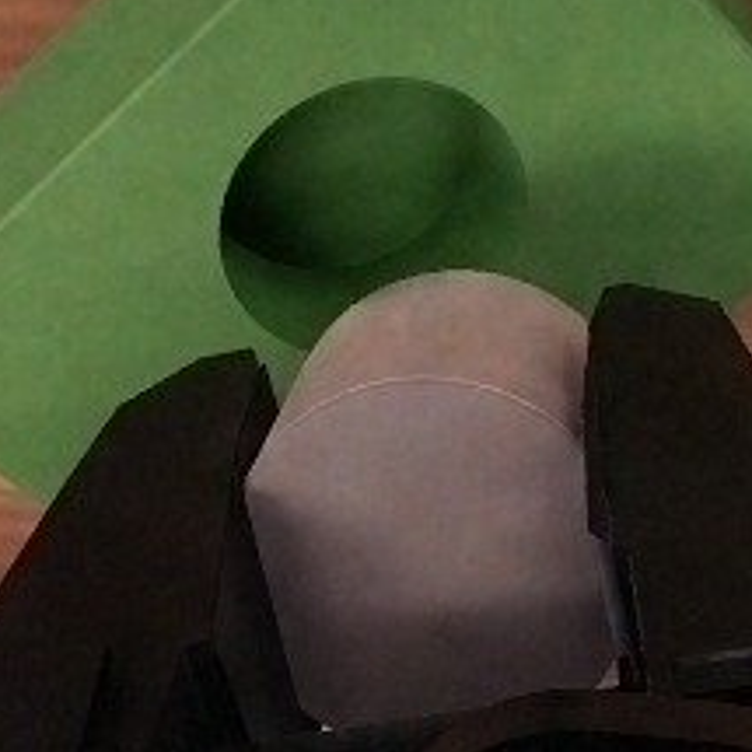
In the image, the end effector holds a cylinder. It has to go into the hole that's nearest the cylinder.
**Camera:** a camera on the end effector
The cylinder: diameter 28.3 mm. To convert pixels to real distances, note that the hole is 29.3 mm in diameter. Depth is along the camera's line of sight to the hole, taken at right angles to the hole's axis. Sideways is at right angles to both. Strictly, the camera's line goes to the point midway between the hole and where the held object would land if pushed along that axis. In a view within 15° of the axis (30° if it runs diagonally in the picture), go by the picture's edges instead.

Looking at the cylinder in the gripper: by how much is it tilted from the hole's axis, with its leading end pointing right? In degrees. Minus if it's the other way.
12
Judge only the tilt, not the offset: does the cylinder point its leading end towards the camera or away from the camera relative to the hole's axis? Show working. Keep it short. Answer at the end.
Leading end at [462, 438]
20 mm back along its center line: [440, 526]
If it were straight, that would be at [530, 588]
The difference has a component of 77.0 px towards the camera
At about 10.42 px/mm, that's 77.0 / 10.42 = 7.4 mm
Its back end leans asin(7.4 / 20) = 22° that way, so its leading end points away from the camera
Answer: Away
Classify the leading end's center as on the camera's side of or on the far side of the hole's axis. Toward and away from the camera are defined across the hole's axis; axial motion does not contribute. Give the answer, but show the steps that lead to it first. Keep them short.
Leading end at [462, 438], hole at [375, 223]
Gap along the axis ≈ 32.1 mm
Pushed straight in, it lands at [375, 247]
Its miss has a component of 22.5 px away from the camera
Scale that way ≈ 9.21 px/mm
Offset = 22.5 / 9.21 = 2.4 mm
Answer: Far side
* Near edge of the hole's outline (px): [316, 94]
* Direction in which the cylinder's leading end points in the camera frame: [0.14, -0.33, 0.93]
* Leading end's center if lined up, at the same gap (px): [462, 411]
